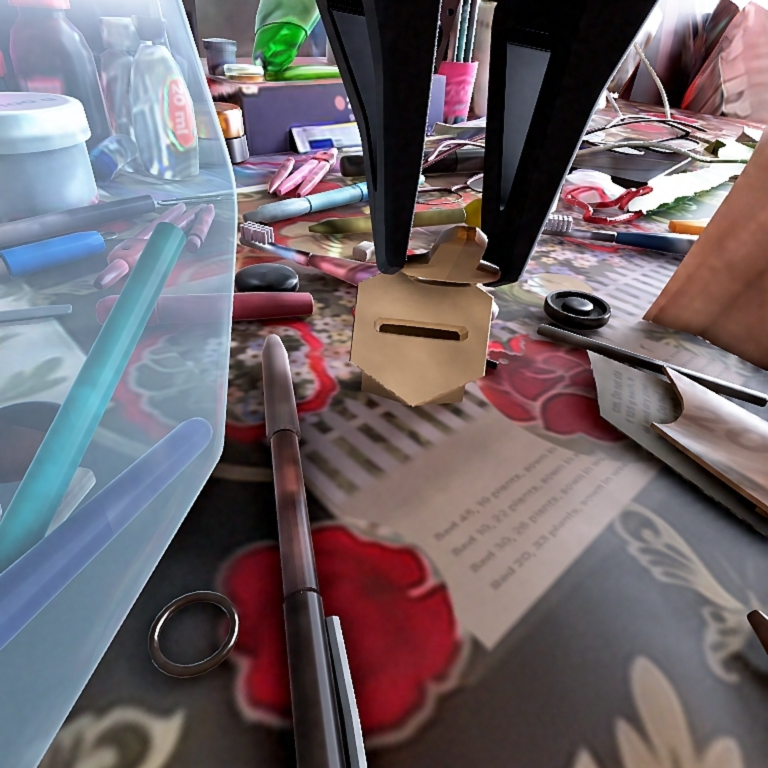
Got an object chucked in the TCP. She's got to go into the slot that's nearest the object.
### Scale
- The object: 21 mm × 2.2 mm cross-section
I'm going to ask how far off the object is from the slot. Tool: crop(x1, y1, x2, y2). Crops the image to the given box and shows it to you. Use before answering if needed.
crop(350, 170, 570, 390)
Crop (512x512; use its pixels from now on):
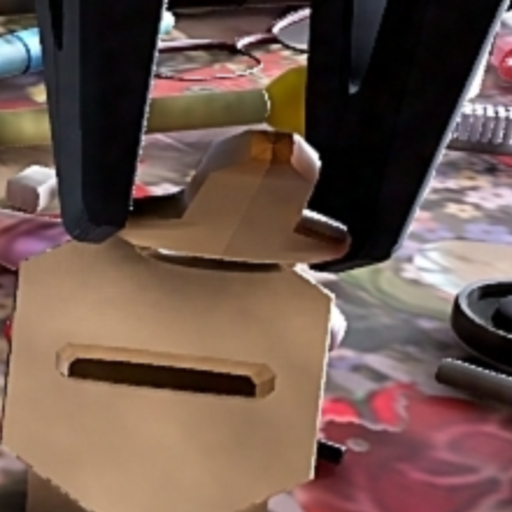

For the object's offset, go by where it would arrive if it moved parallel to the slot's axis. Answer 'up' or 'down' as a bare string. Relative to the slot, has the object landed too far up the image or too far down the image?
up

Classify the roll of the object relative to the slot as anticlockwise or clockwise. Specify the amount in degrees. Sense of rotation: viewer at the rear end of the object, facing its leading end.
Clockwise, 1°

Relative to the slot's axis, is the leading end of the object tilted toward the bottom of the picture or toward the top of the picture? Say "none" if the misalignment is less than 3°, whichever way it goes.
none

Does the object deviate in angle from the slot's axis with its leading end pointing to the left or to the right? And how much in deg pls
0°

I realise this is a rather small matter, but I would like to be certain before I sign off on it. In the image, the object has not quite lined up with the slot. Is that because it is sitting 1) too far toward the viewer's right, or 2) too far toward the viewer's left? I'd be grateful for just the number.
1

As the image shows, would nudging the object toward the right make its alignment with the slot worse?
Yes
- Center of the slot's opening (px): (165, 370)
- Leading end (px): (211, 263)
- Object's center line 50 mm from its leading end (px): (263, 164)
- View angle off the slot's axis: 4°
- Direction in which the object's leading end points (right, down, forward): [0.04, -0.07, 1.00]
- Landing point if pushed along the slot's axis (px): (211, 264)
